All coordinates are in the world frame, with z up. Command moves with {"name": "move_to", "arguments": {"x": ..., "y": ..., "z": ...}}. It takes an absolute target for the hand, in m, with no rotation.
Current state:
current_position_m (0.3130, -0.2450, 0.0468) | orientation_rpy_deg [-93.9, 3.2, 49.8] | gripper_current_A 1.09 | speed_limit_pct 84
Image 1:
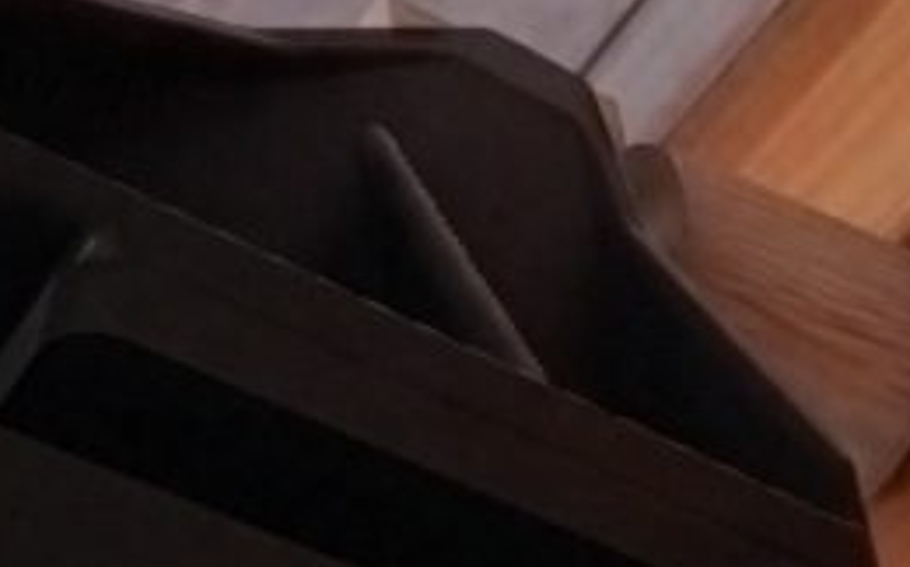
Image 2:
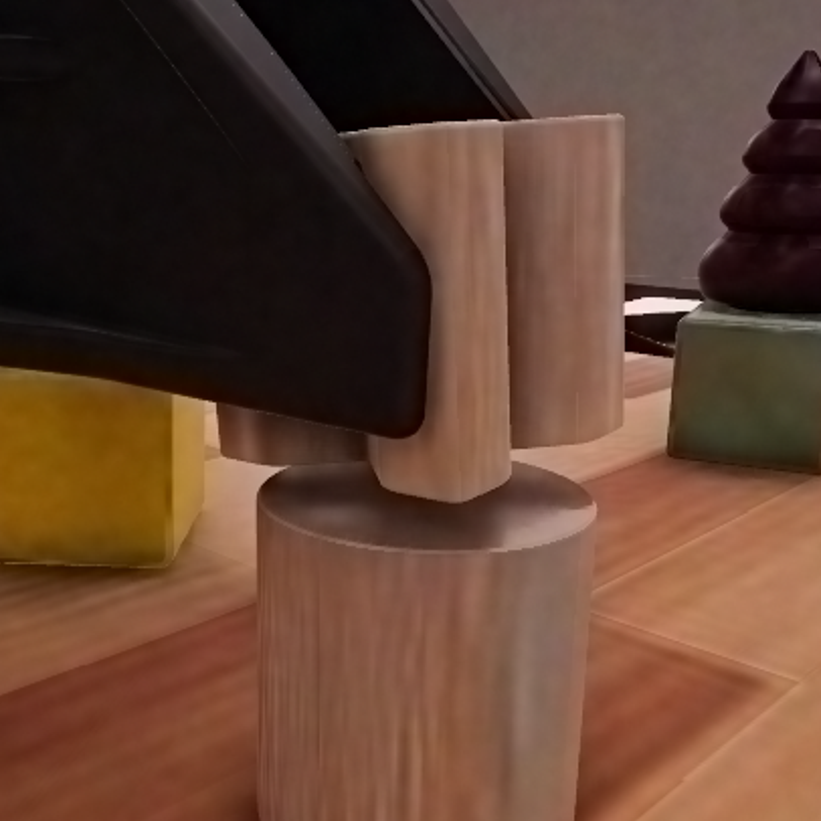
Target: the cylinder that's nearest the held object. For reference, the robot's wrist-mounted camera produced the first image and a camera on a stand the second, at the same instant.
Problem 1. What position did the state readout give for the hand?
(0.3130, -0.2450, 0.0468)
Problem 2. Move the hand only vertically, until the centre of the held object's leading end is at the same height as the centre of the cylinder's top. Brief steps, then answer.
Now at (0.3130, -0.2450, 0.0468)
Move by (0.0000, 0.0000, -0.0042)
x: 0.3130 + 0.0000 = 0.3130
y: -0.2450 + 0.0000 = -0.2450
z: 0.0468 - 0.0042 = 0.0426
Final answer: {"name": "move_to", "arguments": {"x": 0.3130, "y": -0.2450, "z": 0.0426}}
